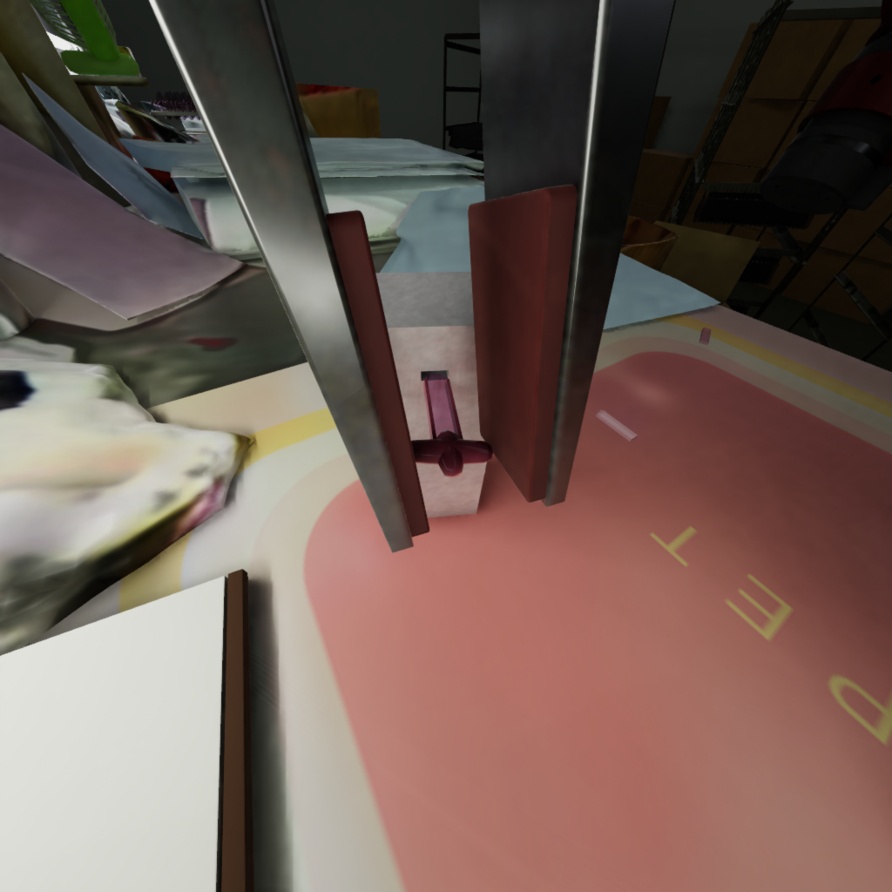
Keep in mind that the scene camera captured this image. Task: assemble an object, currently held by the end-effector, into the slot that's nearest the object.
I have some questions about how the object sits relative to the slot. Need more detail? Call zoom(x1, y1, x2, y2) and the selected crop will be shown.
zoom(370, 320, 510, 460)
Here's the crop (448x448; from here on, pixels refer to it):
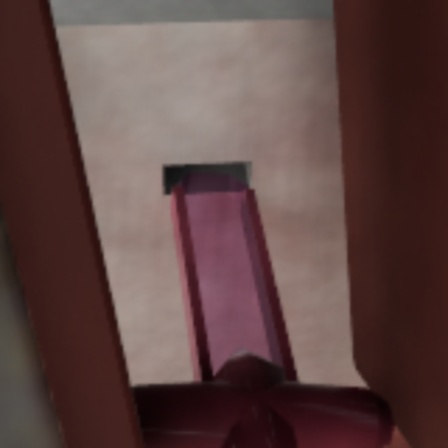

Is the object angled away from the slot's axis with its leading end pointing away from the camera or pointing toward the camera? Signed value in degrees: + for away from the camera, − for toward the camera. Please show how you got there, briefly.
If it were straight, the object would be seen about 37° from end-on
It's seen about 36° from end-on
Its rear end leans 37 - 36 = 1° toward the camera, so its leading end points away from the camera
Final answer: +1

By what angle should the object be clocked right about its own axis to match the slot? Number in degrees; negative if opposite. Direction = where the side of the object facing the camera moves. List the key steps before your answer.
Across its leading end, its midline runs from (174, 181) to (243, 185)
Matched to the slot, that would run from (174, 185) to (244, 181)
So it's rolled about 7° right
Final answer: -7

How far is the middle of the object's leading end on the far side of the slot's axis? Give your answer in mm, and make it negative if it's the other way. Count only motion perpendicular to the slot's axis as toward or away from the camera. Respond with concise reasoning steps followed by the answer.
Leading end at (209, 183), slot at (207, 178)
Gap along the axis ≈ 0.8 mm
Pushed straight in, it lands at (208, 177)
Its miss has a component of 0.9 px toward the camera
Scale that way ≈ 10.21 px/mm
Offset = 0.9 / 10.21 = 0.1 mm
Final answer: -0.1
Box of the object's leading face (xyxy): [173, 171, 245, 195]
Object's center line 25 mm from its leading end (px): (252, 416)
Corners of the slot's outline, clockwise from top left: (162, 165), (251, 161), (250, 191), (163, 195)
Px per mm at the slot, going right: 12.4
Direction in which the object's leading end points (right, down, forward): [-0.13, -0.74, 0.66]
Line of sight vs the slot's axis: 36°
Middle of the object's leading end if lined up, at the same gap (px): (208, 184)
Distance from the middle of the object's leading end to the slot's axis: 0.1 mm
